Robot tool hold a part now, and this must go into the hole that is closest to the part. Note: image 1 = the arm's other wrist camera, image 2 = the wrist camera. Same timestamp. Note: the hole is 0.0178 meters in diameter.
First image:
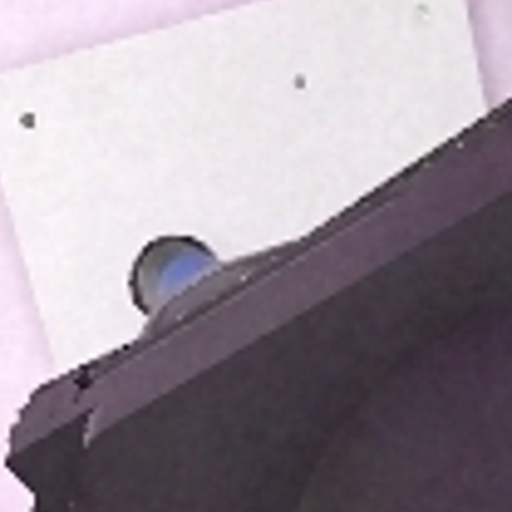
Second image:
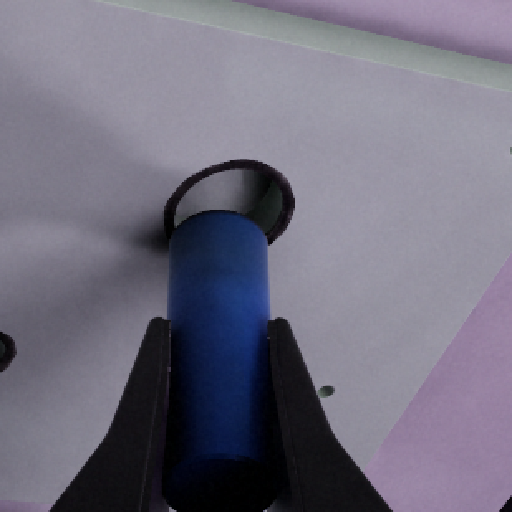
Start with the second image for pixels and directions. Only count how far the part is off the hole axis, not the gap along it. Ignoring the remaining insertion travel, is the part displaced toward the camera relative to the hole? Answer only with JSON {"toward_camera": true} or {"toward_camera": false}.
{"toward_camera": false}

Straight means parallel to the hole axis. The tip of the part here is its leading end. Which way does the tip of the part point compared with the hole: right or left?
Right

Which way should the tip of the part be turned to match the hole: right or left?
Left

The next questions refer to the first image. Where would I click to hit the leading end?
(192, 285)

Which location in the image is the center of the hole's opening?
(175, 281)

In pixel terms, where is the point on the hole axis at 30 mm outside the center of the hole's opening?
(176, 301)

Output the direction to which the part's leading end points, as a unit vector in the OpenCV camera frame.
[-0.13, -0.36, 0.93]

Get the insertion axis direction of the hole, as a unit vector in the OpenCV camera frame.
[0.00, -0.20, 0.98]

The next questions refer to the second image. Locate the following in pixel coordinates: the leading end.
(218, 244)

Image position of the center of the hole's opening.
(229, 213)

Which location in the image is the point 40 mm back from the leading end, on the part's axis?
(219, 436)

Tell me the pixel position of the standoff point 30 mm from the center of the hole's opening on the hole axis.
(273, 344)

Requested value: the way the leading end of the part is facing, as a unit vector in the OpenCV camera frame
[0.01, -0.73, 0.69]

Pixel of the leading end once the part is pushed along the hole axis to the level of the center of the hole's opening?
(213, 228)

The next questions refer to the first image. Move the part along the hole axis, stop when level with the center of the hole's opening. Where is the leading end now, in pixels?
(192, 283)
